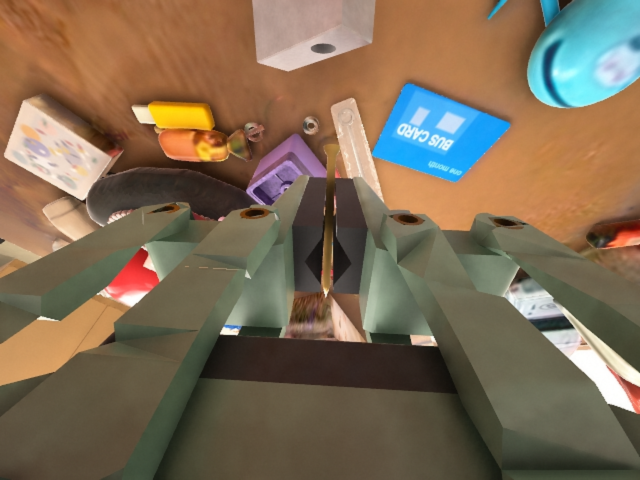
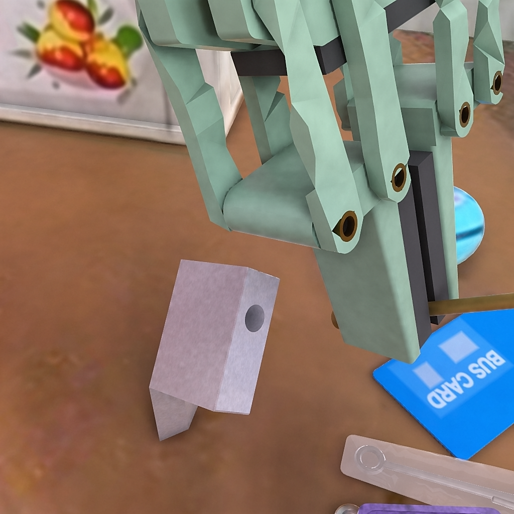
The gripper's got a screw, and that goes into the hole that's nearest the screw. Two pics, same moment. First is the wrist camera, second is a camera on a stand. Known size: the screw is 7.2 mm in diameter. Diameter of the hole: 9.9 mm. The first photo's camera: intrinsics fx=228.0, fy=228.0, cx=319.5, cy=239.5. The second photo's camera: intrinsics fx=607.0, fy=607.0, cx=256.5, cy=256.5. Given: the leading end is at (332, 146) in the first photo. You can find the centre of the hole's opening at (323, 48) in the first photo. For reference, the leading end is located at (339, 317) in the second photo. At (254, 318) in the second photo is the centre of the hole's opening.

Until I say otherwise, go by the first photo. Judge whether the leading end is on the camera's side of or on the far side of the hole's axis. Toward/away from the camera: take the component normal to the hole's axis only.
Camera's side
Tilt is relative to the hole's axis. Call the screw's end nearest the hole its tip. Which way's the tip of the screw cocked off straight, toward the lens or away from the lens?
Away
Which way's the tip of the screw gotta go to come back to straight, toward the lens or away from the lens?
Toward
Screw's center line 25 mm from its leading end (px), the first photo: (329, 204)
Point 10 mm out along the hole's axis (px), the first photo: (322, 79)
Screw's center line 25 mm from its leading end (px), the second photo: (401, 311)
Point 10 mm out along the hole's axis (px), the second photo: (275, 322)
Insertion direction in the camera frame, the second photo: [-0.72, -0.07, 0.69]
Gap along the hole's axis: 35 mm
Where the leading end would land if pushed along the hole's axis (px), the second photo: (259, 304)
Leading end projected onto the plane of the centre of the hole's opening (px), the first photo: (335, 45)
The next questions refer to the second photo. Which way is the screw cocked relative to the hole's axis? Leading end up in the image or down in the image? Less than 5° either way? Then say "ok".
Down
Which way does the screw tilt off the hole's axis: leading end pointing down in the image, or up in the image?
Down
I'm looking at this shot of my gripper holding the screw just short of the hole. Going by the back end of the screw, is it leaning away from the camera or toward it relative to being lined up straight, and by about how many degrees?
Toward the camera, 12°
